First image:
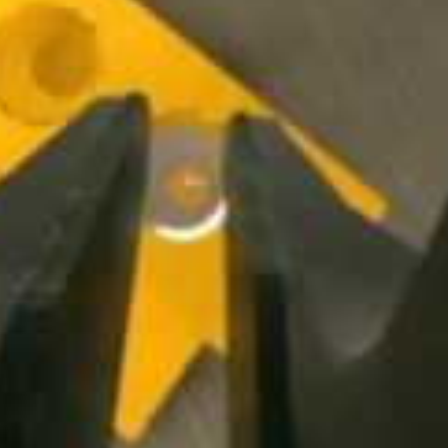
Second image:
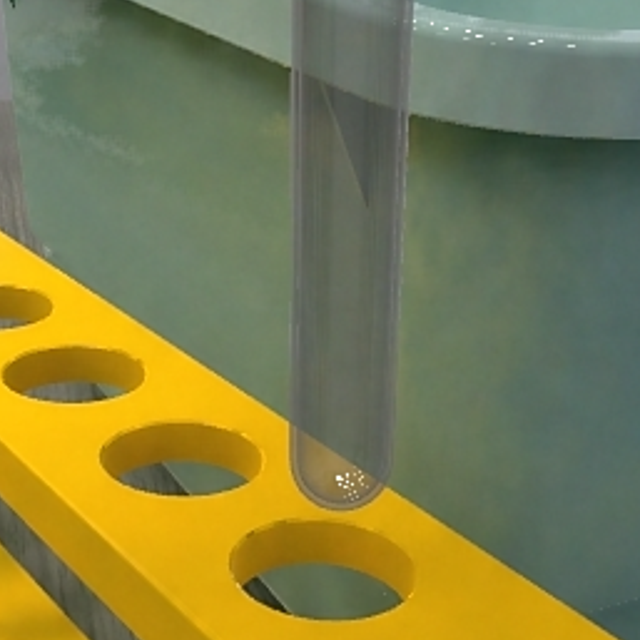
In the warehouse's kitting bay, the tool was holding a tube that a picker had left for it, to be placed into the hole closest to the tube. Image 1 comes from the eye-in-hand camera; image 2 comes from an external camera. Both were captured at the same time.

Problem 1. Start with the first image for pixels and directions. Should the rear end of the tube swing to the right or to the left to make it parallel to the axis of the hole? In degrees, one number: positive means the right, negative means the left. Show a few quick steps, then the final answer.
Leading end at (190, 184)
50 mm back along its center line: (185, 183)
If it were straight, that would be at (213, 217)
The difference has a component of 28.2 px to the left
At about 7.46 px/mm, that's 28.2 / 7.46 = 3.8 mm
Its rear end leans asin(3.8 / 50) = 4° that way, so its leading end points to the right
Final answer: 4
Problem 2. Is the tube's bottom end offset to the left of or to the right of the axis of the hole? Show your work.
Leading end at (190, 184), hole at (179, 172)
Gap along the axis ≈ 9.0 mm
Pushed straight in, it lands at (187, 180)
Its miss has a component of 8.6 px to the right
Scale that way ≈ 5.49 px/mm
Offset = 8.6 / 5.49 = 1.6 mm
Final answer: Right
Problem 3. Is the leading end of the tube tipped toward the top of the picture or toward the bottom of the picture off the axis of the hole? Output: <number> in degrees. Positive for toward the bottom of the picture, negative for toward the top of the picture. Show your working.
Leading end at (190, 184)
50 mm back along its center line: (185, 183)
If it were straight, that would be at (213, 217)
The difference has a component of 34.5 px toward the top of the picture
At about 7.93 px/mm, that's 34.5 / 7.93 = 4.4 mm
Its rear end leans asin(4.4 / 50) = 5° that way, so its leading end points toward the bottom of the picture
Final answer: 5
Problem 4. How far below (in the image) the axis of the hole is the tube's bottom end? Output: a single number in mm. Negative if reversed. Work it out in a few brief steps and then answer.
Leading end at (190, 184), hole at (179, 172)
Gap along the axis ≈ 9.0 mm
Pushed straight in, it lands at (187, 180)
Its miss has a component of 8.1 px toward the bottom of the picture
Scale that way ≈ 5.8 px/mm
Offset = 8.1 / 5.8 = 1.4 mm
Final answer: 1.4
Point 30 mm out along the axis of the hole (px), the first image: (189, 187)
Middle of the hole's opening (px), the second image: (324, 565)
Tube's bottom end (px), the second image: (340, 507)
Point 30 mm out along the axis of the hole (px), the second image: (343, 326)
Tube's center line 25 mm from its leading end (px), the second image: (345, 289)
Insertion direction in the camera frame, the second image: [-0.05, 0.88, 0.47]
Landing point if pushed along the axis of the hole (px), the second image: (334, 574)
